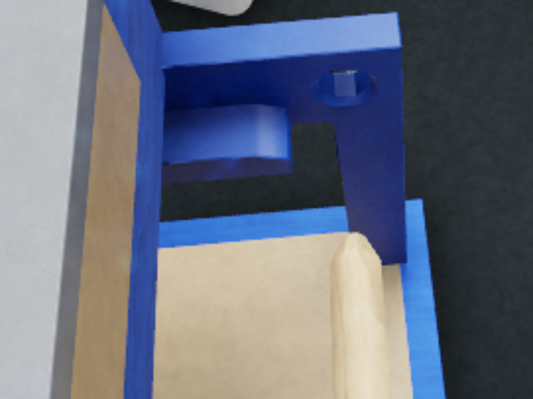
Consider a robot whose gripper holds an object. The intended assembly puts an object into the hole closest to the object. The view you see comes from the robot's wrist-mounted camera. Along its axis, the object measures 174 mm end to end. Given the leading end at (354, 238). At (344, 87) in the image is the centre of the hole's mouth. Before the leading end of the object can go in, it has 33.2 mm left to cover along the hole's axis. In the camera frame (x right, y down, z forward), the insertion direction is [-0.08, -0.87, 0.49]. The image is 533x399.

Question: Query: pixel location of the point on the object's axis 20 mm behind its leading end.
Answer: (359, 344)

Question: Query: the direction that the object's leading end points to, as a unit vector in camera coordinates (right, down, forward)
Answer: [-0.06, -0.71, 0.70]

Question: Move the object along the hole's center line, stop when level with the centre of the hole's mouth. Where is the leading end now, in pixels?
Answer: (341, 69)

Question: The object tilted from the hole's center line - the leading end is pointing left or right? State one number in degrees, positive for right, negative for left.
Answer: +1

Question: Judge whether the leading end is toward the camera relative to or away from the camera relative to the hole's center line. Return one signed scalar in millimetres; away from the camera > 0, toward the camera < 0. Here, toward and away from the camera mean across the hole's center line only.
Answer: -6.2

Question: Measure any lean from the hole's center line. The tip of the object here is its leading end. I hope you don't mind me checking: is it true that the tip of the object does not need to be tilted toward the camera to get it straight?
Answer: No

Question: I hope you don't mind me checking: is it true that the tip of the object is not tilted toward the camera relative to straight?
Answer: Yes

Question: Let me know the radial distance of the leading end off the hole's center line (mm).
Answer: 6.2 mm
